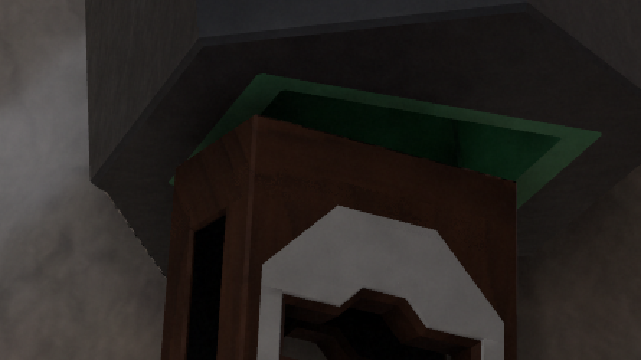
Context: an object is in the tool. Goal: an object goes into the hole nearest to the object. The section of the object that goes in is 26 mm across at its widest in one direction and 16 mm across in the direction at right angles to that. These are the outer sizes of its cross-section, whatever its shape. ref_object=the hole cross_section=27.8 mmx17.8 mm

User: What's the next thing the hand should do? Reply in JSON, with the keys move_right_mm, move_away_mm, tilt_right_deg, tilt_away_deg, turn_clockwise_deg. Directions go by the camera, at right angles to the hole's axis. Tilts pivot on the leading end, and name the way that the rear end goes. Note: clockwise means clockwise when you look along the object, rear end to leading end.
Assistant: {"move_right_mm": 3.4, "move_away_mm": 5.5, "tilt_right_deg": 8, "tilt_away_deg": -7, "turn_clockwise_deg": -4}

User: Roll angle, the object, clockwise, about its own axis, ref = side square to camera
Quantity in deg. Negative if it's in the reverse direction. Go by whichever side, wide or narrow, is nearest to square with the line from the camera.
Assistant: 29
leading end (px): [343, 173]
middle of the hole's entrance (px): [380, 159]
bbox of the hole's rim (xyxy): [204, 89, 562, 222]
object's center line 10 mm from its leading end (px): [339, 280]
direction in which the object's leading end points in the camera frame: [0.13, -0.88, 0.46]
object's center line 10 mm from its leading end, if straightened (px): [354, 274]
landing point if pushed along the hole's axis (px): [339, 134]
